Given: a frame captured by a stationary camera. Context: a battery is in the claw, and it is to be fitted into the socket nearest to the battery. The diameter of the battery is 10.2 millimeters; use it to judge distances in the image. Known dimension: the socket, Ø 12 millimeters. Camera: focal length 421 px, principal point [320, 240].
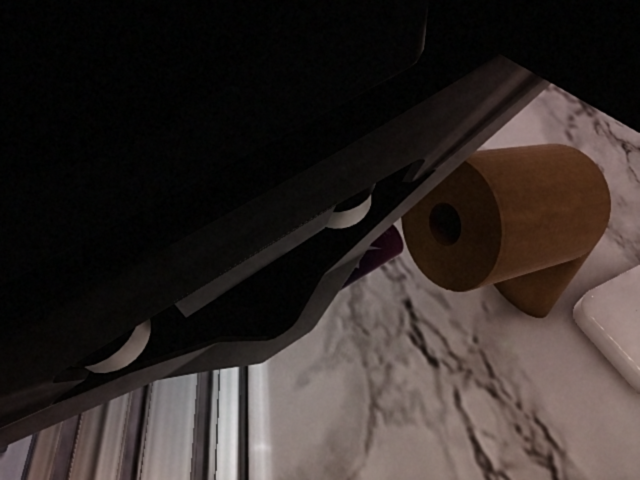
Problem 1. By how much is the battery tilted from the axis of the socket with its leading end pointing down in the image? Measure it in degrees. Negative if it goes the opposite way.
-18
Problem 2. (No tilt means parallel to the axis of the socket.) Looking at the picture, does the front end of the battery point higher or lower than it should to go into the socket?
higher
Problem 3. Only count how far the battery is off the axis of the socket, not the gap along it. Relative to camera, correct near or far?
Far
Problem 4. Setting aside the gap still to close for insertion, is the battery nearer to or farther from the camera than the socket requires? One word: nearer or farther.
nearer
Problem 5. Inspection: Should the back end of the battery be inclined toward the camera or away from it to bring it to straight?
The back end should be inclined 9° toward the camera.
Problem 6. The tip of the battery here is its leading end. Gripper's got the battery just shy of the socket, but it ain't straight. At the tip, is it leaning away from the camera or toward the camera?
Toward
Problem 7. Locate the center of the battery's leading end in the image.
[392, 235]
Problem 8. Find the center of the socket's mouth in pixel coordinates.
[444, 224]
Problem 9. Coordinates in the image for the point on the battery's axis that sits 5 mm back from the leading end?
[376, 244]
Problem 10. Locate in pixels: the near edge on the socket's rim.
[460, 221]
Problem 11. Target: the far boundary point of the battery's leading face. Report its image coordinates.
[382, 236]
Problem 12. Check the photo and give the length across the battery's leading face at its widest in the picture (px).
41 px
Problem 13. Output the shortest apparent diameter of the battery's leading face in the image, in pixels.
18 px
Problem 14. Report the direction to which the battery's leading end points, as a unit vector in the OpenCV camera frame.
[0.83, -0.47, 0.29]
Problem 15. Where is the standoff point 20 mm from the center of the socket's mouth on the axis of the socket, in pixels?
[384, 236]
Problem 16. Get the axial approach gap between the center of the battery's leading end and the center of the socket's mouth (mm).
19.2 mm
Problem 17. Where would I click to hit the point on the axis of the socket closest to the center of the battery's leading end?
[387, 235]
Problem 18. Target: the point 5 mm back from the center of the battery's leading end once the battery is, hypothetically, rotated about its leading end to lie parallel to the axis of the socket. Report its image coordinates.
[375, 238]
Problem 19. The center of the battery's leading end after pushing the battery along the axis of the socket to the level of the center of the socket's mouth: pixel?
[449, 223]
